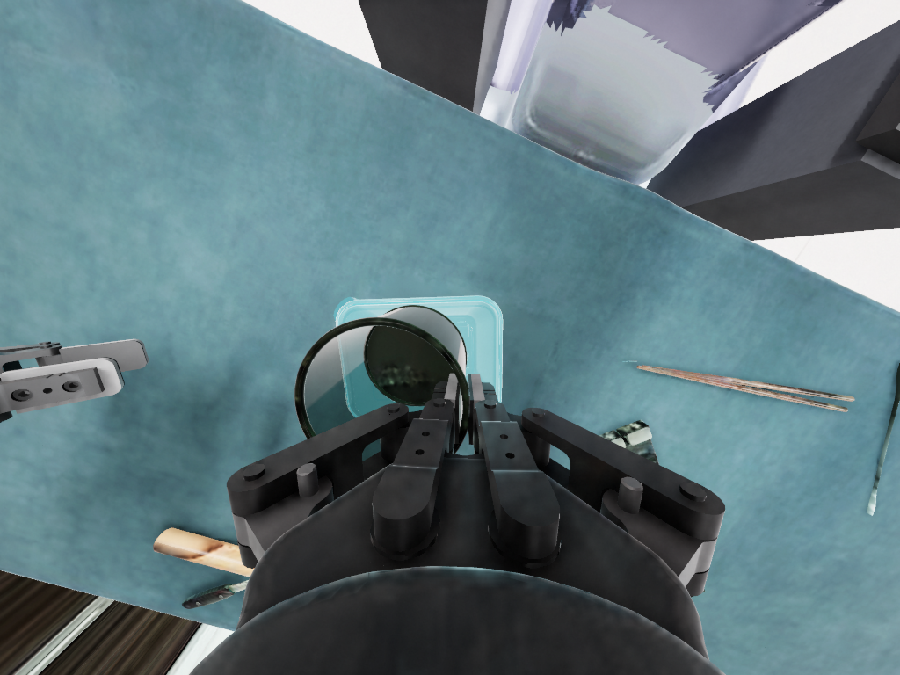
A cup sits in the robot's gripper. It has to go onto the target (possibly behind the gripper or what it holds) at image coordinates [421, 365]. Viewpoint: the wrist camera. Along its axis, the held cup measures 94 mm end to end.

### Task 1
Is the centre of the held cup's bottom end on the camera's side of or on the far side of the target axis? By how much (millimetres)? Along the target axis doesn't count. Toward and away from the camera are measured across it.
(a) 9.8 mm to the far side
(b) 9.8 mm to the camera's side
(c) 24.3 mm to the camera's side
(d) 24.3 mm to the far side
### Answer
b
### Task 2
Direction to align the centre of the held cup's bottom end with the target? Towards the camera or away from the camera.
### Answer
away
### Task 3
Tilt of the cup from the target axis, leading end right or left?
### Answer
right
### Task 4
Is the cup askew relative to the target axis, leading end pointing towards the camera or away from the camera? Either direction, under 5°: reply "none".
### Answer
none
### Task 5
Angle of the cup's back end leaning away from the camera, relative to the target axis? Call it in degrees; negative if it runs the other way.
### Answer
-1.3
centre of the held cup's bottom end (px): (415, 356)
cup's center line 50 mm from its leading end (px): (400, 377)
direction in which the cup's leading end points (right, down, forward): [0.06, -0.20, 0.98]
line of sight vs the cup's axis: 18.9°
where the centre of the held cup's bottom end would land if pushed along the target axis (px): (417, 352)
